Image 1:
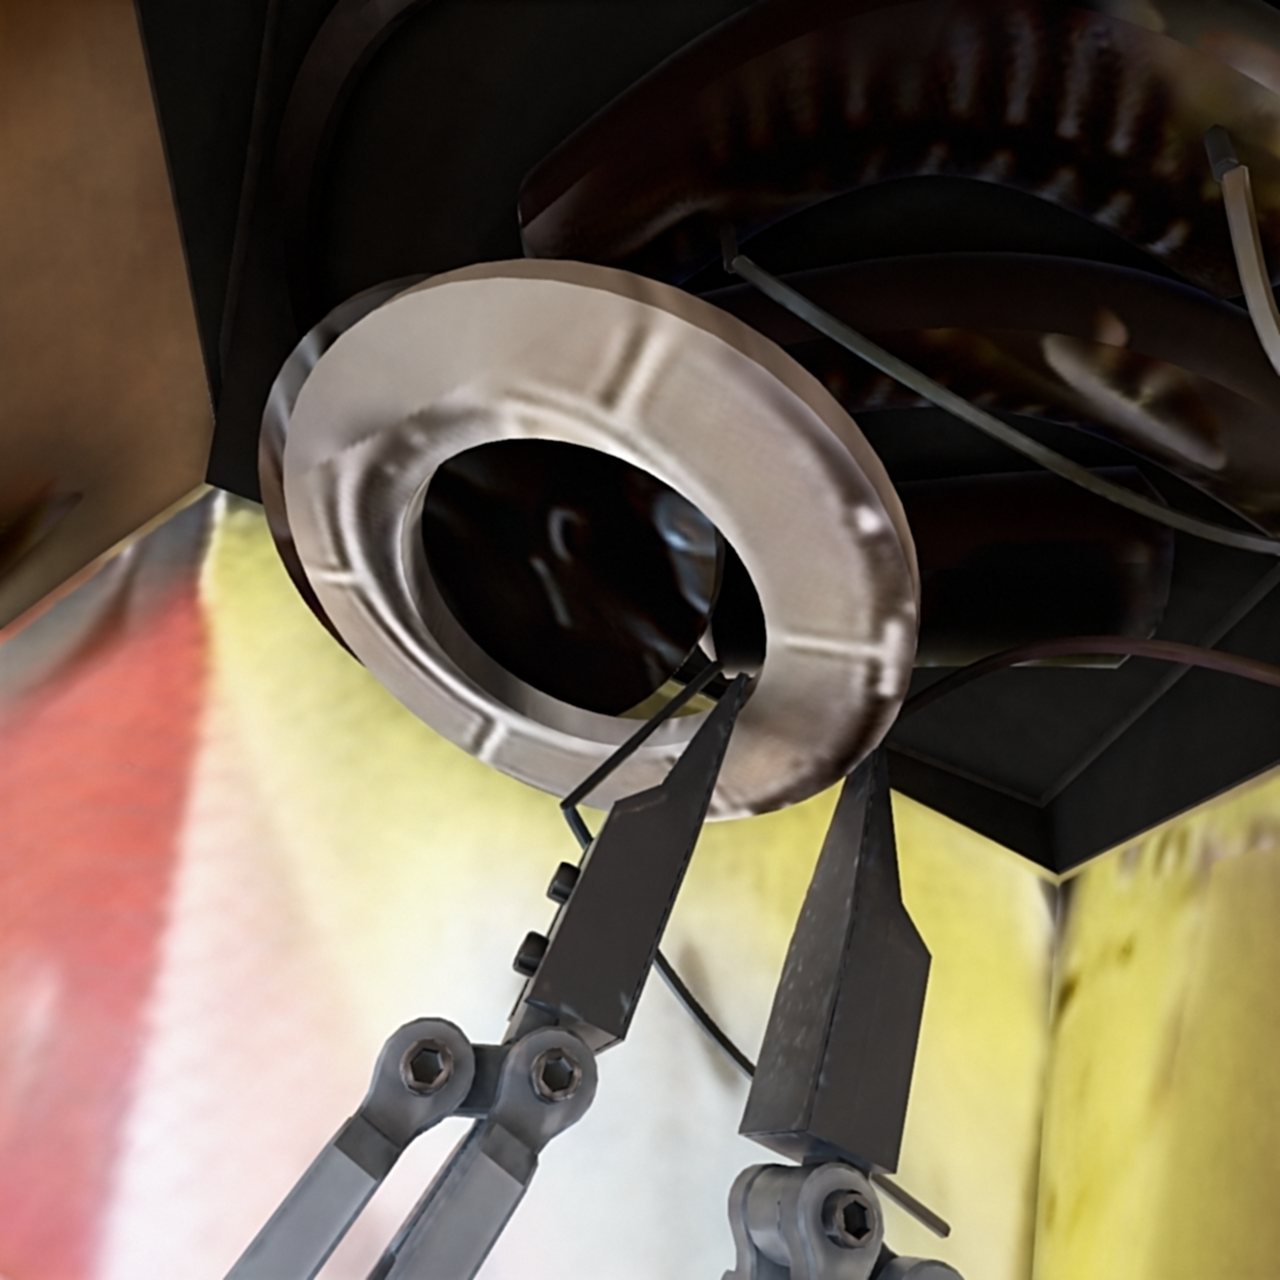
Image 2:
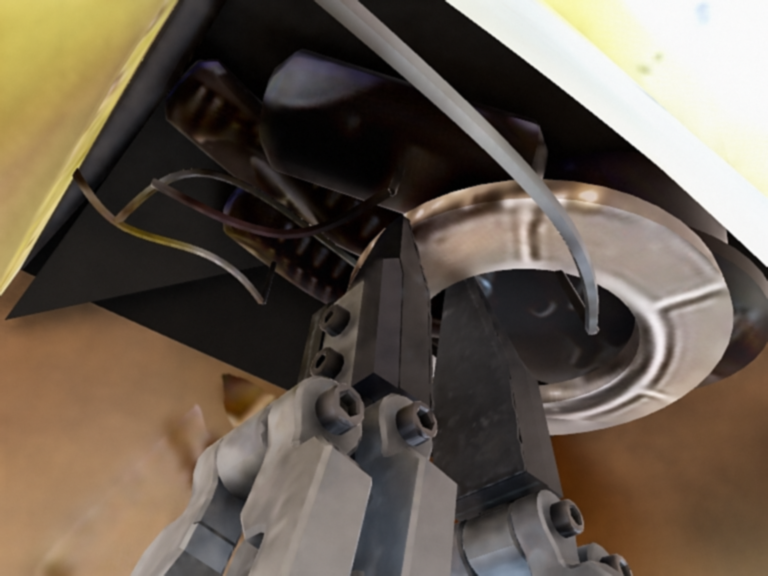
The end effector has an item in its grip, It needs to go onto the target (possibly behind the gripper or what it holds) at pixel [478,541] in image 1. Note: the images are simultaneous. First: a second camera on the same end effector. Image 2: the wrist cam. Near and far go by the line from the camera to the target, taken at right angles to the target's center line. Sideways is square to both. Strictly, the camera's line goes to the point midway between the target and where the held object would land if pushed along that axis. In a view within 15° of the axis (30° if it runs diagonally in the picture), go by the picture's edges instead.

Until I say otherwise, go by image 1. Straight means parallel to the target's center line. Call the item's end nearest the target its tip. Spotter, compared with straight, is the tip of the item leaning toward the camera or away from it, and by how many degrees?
Toward the camera, 11°
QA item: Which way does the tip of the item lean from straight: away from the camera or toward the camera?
The tip leans 11° toward the camera.
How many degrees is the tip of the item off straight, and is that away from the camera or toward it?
11°, toward the camera
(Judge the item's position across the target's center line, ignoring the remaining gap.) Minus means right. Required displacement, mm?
20.2 mm
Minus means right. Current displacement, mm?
-20.2 mm
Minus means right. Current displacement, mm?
-20.2 mm
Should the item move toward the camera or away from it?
away
